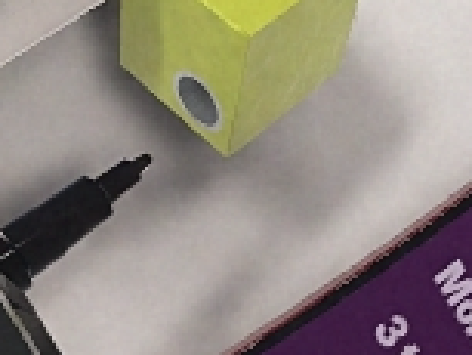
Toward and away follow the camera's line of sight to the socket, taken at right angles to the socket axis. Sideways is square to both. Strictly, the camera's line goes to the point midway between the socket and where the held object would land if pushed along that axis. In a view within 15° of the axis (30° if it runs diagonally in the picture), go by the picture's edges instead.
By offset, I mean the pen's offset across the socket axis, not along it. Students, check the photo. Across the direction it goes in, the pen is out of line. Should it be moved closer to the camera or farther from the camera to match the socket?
Farther
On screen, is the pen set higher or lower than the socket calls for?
lower
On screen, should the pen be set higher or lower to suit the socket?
higher
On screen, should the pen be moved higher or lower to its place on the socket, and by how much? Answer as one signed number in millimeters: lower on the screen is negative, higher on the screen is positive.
+3.5 mm
